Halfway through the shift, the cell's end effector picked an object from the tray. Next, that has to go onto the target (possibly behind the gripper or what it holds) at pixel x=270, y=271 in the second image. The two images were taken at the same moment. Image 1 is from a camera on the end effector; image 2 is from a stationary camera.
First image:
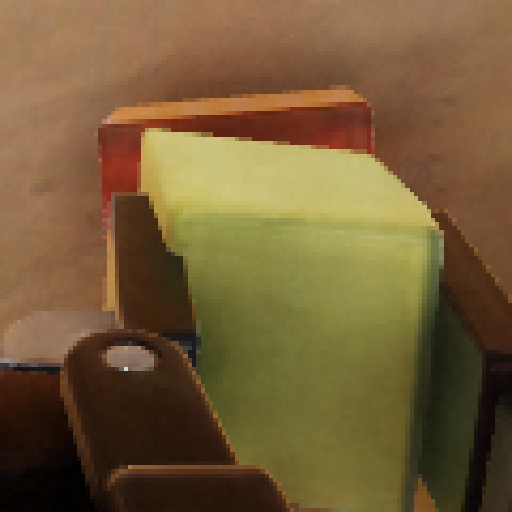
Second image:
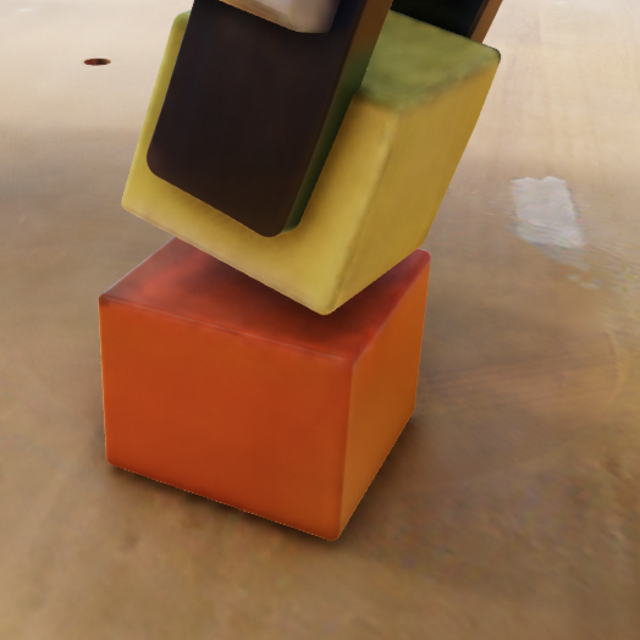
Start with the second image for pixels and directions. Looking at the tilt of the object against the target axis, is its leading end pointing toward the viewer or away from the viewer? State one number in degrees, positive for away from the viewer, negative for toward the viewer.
+4

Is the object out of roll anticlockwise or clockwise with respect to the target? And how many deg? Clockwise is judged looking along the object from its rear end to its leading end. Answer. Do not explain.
Clockwise, 9°

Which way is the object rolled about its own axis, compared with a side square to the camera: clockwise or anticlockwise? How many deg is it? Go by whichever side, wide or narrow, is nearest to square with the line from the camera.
Clockwise, 26°

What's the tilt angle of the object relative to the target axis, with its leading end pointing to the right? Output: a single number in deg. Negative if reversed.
-11

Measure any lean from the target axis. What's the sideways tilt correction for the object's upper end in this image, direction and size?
Left, 11°

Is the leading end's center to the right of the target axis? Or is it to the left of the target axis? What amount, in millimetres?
Right, 0.3 mm
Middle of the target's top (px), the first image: (243, 250)
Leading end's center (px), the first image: (248, 260)
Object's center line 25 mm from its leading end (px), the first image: (262, 347)
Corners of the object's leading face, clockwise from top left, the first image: (142, 127), (376, 142), (352, 390), (128, 372)
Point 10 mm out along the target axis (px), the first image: (245, 265)
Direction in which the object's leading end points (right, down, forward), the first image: [0.11, -0.21, 0.97]
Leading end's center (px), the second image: (274, 229)
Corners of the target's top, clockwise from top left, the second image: (91, 296), (211, 203), (436, 247), (350, 362)
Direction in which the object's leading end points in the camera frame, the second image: [-0.16, 0.84, 0.52]
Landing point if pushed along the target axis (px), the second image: (273, 270)
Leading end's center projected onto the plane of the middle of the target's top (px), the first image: (247, 251)

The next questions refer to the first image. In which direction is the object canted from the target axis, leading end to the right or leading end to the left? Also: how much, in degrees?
Left, 2°
